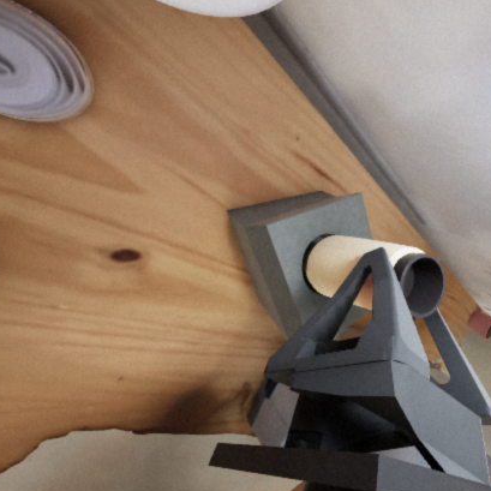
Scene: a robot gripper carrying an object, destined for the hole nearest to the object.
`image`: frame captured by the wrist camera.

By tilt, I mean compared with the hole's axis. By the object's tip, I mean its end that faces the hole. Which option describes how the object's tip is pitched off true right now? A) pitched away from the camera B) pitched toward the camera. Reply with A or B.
A
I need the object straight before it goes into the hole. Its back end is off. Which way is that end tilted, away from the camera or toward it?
Toward the camera.
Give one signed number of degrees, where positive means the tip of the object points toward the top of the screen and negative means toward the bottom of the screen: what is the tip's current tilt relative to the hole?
2.7
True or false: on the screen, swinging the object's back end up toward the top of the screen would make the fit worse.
False
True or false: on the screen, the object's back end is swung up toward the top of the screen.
False
